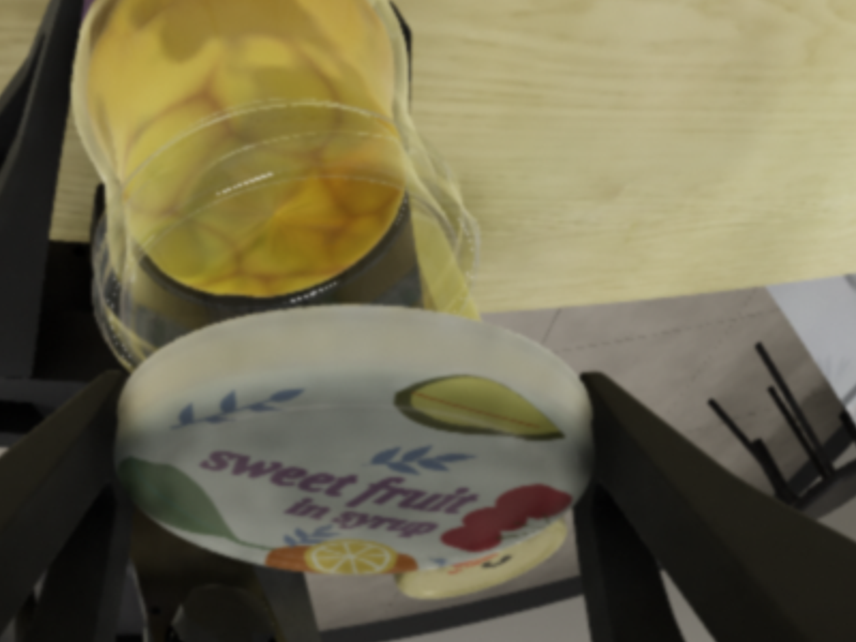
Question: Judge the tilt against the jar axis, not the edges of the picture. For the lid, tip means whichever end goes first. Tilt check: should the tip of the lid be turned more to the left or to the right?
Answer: left
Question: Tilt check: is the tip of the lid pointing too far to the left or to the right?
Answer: right
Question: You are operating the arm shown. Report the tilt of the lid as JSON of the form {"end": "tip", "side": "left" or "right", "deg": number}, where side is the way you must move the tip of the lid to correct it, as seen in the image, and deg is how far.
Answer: {"end": "tip", "side": "left", "deg": 14}
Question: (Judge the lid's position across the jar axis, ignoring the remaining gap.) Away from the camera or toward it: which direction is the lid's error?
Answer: Away from the camera.
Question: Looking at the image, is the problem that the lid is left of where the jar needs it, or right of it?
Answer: It's right of it.
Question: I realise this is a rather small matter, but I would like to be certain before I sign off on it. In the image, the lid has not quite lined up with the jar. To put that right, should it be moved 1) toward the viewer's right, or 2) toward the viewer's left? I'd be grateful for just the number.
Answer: 2
